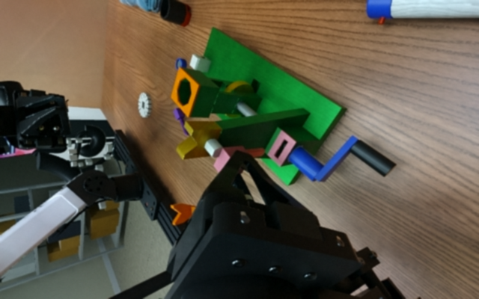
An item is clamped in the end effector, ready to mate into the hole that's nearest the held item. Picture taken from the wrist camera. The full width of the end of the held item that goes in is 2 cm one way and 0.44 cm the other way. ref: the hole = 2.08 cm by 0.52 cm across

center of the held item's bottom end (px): (260, 157)
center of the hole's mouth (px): (280, 148)
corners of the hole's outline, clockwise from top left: (283, 138), (287, 142), (277, 158), (274, 155)
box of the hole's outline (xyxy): [274, 138, 287, 158]
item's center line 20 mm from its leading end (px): (244, 159)
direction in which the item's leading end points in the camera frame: [0.73, -0.07, 0.68]
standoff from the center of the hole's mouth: 30.0 mm
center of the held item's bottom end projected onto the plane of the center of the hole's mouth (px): (279, 154)
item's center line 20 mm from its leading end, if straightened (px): (245, 159)
